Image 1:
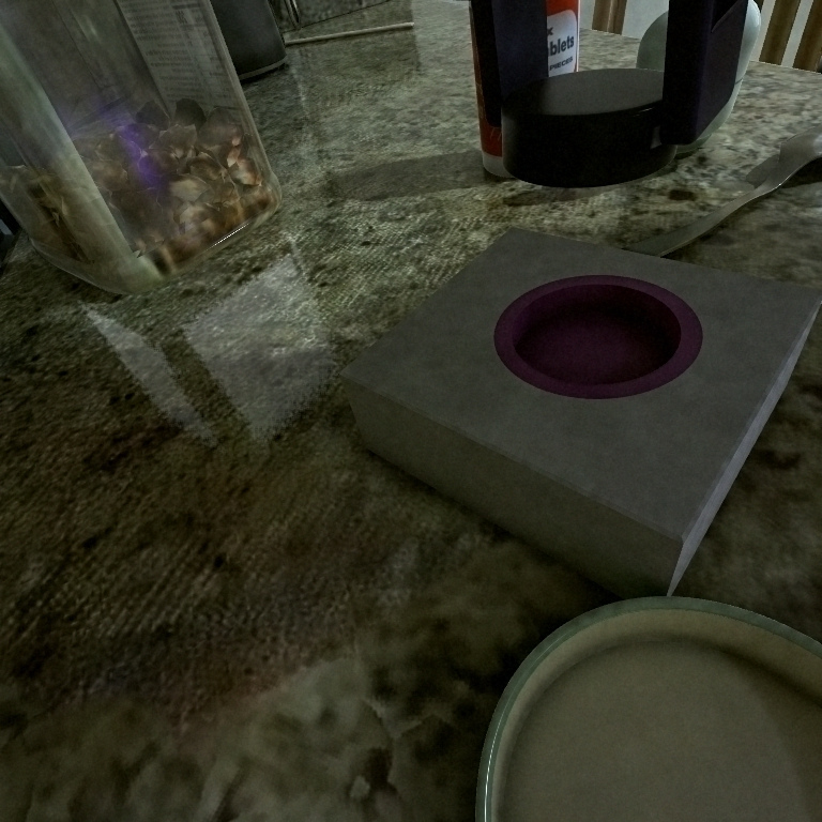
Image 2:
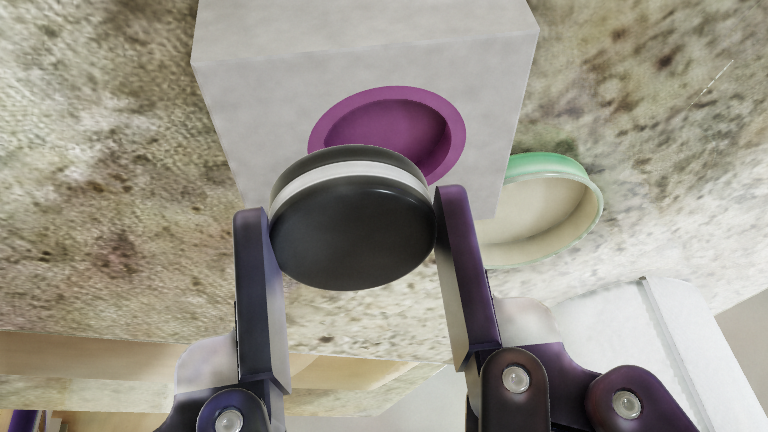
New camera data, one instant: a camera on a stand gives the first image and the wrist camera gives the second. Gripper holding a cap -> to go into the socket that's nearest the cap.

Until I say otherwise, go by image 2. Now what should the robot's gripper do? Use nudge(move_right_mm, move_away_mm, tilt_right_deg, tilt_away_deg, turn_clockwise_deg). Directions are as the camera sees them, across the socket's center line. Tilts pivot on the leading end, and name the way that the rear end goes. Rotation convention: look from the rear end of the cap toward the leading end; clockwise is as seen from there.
nudge(12.8, 19.7, -1, 4, 0)
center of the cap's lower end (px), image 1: (585, 156)
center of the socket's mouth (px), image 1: (592, 329)
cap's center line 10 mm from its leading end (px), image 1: (589, 111)
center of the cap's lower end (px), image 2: (349, 202)
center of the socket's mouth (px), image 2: (387, 148)
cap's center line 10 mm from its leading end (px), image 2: (353, 233)
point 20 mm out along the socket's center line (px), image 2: (396, 197)
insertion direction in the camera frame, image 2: [-0.12, -0.80, 0.59]
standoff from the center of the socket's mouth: 34.9 mm
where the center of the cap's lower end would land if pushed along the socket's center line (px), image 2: (339, 108)
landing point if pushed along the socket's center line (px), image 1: (580, 279)

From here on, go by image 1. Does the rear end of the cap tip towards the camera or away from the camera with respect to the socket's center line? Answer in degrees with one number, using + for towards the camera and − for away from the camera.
-3

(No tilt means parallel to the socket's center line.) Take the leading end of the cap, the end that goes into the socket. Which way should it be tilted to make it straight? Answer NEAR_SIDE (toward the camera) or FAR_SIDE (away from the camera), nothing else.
FAR_SIDE
